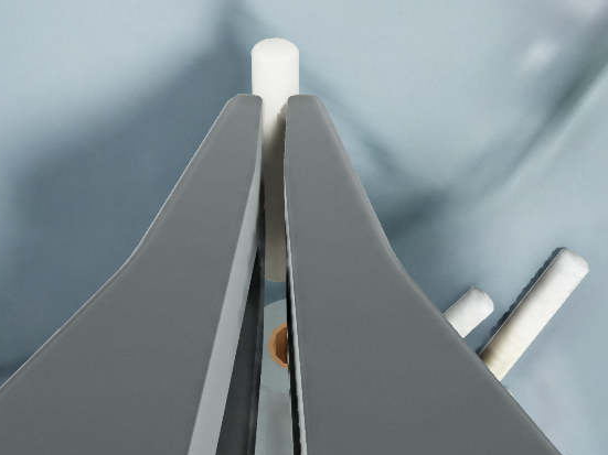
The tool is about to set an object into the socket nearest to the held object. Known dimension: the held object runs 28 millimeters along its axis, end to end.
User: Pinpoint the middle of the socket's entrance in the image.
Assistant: [295, 344]

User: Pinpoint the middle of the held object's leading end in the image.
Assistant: [278, 271]

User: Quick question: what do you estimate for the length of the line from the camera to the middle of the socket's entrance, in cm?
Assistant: 15.0 cm

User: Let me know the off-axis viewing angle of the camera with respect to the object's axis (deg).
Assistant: 50 deg

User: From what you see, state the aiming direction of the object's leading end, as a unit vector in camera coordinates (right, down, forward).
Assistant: [0.00, 0.84, 0.54]

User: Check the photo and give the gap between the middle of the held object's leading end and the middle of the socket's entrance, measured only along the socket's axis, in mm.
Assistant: 22.7 mm

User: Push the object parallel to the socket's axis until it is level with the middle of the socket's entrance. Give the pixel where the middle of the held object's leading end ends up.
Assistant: [279, 364]

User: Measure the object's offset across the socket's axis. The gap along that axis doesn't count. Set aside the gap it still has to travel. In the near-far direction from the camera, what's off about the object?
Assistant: It's too near the camera.

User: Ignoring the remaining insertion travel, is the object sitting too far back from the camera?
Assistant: No.

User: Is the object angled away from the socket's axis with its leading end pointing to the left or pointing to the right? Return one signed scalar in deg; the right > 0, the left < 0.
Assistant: +1

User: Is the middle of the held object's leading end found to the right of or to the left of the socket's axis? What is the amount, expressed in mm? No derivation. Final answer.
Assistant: Left, 2.1 mm

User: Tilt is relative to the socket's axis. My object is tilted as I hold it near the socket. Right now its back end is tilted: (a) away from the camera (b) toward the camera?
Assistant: a

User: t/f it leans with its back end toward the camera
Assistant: false
